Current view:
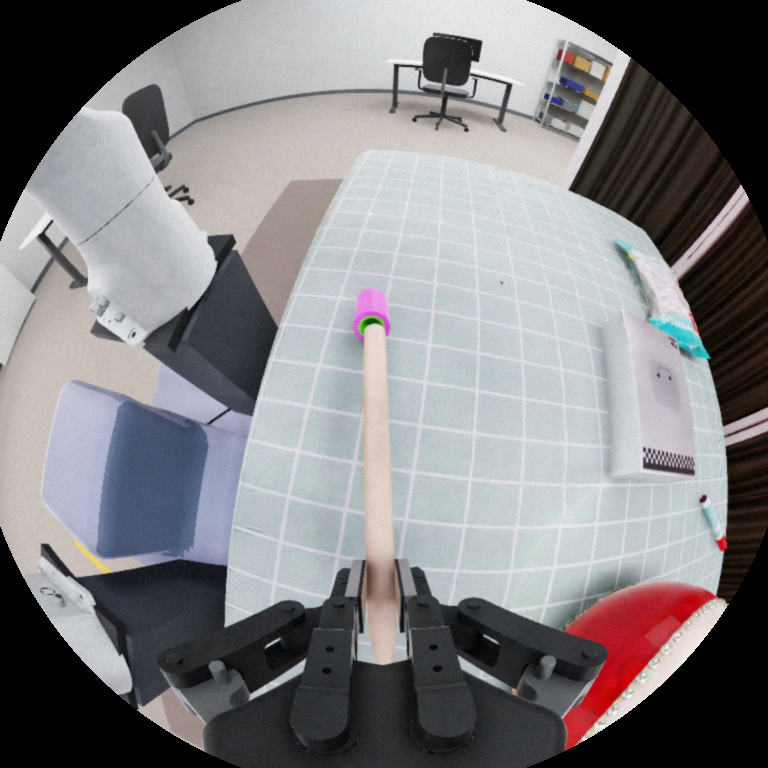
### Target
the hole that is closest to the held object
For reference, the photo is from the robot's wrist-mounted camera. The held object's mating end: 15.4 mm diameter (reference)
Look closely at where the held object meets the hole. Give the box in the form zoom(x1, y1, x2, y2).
zoom(310, 310, 420, 420)
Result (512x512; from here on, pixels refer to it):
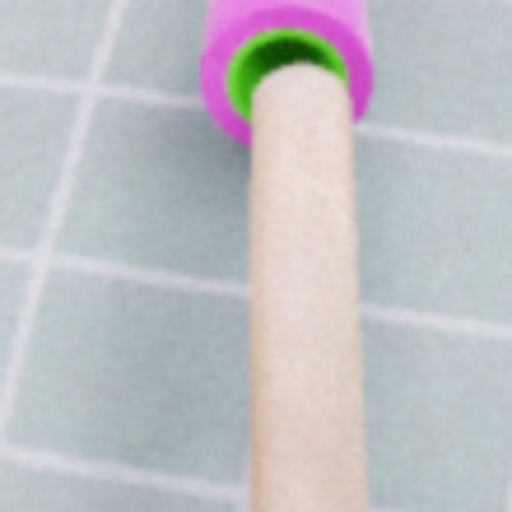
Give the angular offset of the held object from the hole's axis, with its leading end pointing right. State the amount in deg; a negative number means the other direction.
0
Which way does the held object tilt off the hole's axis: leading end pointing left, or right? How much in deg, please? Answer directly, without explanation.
0 degrees
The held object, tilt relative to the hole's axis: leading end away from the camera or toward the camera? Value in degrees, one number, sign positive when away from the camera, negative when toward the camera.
-20
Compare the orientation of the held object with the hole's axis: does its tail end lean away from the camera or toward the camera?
Away
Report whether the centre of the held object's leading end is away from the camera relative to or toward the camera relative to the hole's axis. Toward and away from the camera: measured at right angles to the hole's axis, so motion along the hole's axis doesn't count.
Toward
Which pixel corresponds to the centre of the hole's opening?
x=287, y=82
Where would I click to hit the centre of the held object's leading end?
x=300, y=85
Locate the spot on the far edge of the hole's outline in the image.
x=287, y=125
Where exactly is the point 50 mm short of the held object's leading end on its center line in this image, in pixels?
x=306, y=369
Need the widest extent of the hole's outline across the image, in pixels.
101 px
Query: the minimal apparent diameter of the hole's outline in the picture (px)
87 px
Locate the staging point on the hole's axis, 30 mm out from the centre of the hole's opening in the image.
x=287, y=186
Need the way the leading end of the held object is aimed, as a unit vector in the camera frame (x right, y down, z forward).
[-0.03, -0.88, 0.48]
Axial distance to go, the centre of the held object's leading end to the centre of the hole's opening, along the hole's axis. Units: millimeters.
4.1 mm
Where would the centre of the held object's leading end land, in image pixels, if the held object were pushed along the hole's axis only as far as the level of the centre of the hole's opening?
x=300, y=73
